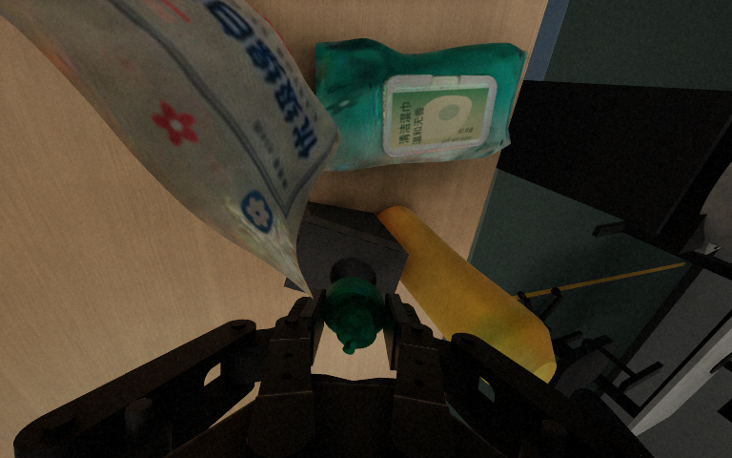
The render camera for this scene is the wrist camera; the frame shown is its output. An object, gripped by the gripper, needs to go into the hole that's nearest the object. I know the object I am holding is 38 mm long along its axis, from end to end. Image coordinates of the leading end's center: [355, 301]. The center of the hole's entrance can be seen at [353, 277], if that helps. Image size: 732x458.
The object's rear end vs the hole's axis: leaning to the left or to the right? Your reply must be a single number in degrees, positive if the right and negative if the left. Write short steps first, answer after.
Leading end at [355, 301]
30 mm back along its center line: [355, 325]
If it were straight, that would be at [356, 325]
The difference has a component of 0.3 px to the left
At about 2.0 px/mm, that's 0.3 / 2.0 = 0.2 mm
Its rear end leans asin(0.2 / 30) = 0° that way
Answer: 0
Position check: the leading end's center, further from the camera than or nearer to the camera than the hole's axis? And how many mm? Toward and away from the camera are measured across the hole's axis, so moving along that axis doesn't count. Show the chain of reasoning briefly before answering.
Leading end at [355, 301], hole at [353, 277]
Gap along the axis ≈ 56.9 mm
Pushed straight in, it lands at [354, 272]
Its miss has a component of 4.9 px nearer to the camera
Scale that way ≈ 1.2 px/mm
Offset = 4.9 / 1.2 = 4.1 mm
Answer: nearer, 4.1 mm
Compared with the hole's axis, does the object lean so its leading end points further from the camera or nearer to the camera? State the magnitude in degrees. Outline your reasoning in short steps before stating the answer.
If it were straight, the object would be seen about 23° from end-on
It's seen about 23° from end-on
Its rear end leans 23 - 23 = 0°
Answer: 0°
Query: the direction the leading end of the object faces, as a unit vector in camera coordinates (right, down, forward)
[-0.05, -0.15, 0.99]
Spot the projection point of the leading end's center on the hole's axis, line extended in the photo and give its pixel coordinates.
[354, 307]
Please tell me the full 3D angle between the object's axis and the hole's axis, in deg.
0°
